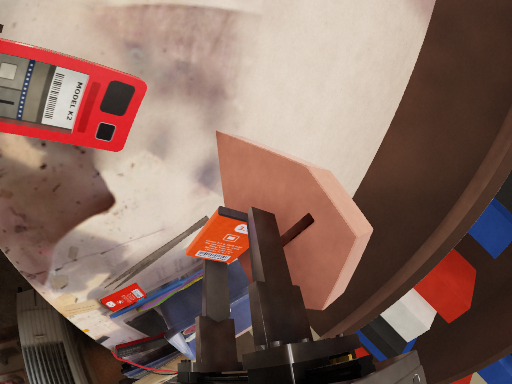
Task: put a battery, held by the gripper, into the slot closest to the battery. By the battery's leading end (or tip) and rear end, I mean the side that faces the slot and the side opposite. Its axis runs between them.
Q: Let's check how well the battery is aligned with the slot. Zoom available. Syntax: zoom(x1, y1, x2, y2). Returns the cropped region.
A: zoom(190, 150, 370, 330)
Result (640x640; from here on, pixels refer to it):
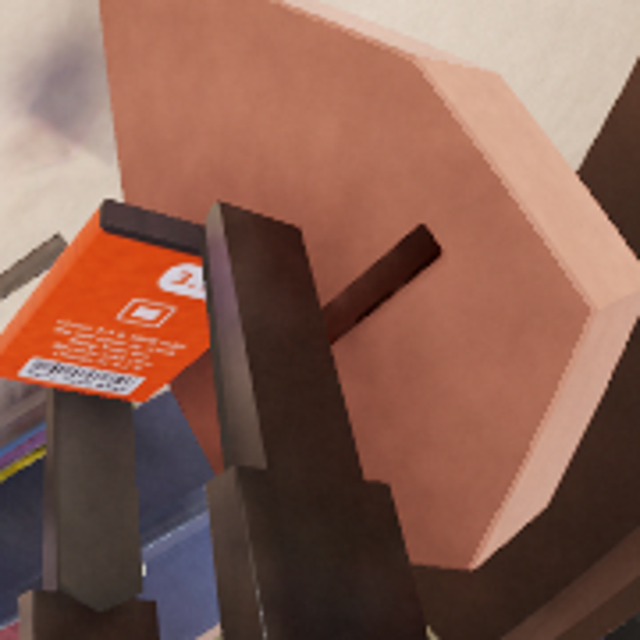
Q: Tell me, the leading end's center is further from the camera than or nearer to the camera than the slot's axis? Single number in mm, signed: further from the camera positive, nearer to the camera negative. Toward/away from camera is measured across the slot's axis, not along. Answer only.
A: 22.3
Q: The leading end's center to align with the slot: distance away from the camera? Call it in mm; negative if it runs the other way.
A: -22.3
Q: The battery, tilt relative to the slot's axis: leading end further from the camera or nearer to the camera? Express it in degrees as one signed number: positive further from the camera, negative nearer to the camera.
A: -11.6
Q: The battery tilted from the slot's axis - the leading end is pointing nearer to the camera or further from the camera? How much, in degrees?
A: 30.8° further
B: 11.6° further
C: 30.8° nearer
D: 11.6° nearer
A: D
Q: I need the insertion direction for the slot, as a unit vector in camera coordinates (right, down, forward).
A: [0.67, 0.01, 0.74]
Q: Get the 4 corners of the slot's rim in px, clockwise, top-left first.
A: x=226, y=386, x=423, y=220, x=444, y=252, x=242, y=414
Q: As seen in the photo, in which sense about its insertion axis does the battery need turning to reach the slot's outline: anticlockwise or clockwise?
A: anticlockwise
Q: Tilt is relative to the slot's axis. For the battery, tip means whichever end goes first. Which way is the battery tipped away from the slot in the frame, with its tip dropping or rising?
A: dropping
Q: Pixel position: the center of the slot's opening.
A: x=324, y=328
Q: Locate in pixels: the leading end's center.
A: x=210, y=334
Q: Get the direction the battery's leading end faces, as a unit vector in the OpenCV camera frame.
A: [0.83, 0.28, 0.49]
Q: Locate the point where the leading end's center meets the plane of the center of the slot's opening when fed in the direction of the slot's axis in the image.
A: x=227, y=331
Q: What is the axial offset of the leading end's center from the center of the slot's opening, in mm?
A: 4.6 mm
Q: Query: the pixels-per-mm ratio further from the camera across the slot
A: 4.7
